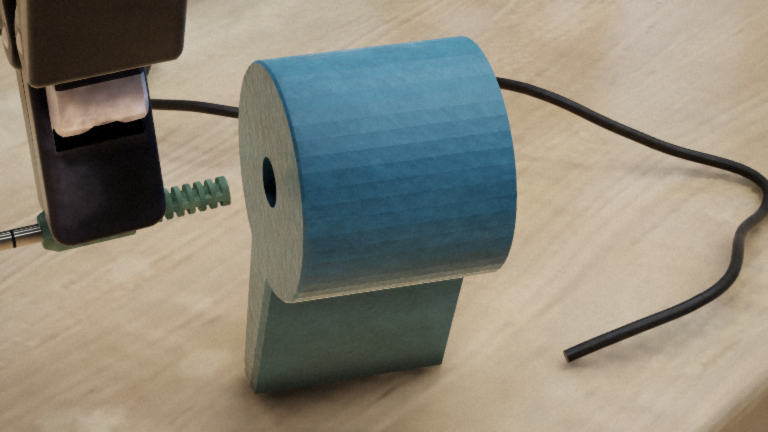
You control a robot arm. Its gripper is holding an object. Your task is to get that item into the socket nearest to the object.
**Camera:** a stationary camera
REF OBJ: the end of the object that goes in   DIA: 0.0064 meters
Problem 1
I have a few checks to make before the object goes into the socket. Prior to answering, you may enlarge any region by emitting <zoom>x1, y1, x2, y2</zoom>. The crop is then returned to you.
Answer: <zoom>150, 90, 320, 260</zoom>
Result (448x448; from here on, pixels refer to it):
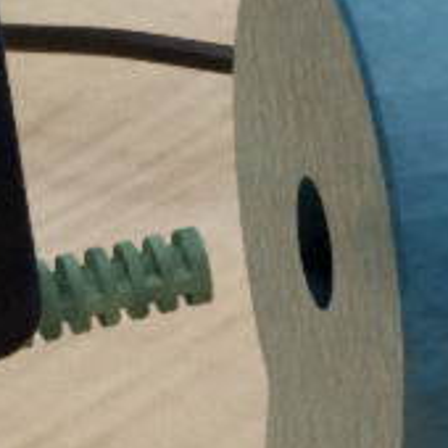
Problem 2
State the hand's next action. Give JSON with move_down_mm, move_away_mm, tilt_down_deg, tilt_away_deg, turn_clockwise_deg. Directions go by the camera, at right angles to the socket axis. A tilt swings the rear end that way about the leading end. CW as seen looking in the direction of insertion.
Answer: {"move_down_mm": -0.4, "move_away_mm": 0.4, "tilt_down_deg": -5, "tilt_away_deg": -2, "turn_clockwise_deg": 0}
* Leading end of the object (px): (202, 264)
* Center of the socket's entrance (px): (314, 243)
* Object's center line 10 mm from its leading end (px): (69, 294)
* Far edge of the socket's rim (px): (298, 245)
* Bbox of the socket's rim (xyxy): [296, 176, 333, 310]
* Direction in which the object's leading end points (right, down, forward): [0.94, -0.22, 0.25]
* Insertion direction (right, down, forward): [0.95, -0.13, 0.28]
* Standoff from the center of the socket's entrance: 9 mm
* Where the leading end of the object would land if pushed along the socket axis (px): (316, 248)
